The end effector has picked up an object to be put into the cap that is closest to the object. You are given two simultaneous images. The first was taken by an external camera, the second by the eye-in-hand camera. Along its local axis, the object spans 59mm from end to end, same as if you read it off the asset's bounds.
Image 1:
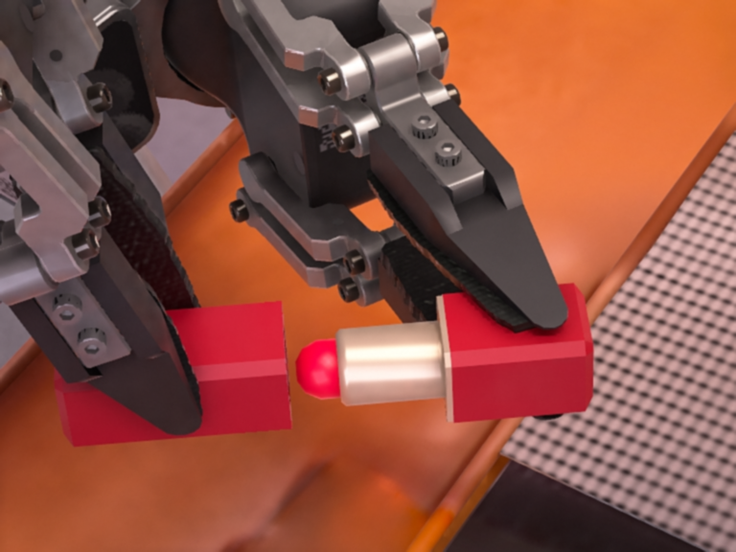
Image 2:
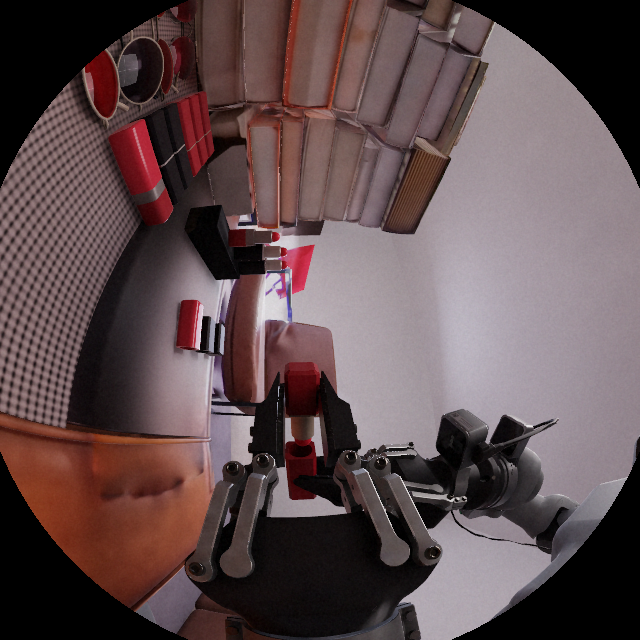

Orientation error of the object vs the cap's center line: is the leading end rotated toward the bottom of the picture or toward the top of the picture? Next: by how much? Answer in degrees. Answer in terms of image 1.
0°
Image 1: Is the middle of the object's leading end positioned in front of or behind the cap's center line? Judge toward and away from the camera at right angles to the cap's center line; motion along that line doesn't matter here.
in front
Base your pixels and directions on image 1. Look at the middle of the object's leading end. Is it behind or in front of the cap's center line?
in front
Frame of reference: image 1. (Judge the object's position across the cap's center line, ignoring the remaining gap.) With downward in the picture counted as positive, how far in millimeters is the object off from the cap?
+2 mm
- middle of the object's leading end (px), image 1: (296, 371)
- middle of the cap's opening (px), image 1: (286, 364)
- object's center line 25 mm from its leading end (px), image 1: (419, 360)
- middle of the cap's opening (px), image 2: (300, 449)
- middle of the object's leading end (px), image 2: (303, 444)
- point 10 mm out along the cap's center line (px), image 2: (299, 438)
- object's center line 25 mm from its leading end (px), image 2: (302, 414)
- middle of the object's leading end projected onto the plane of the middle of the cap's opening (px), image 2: (303, 446)
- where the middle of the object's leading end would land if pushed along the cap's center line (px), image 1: (287, 372)
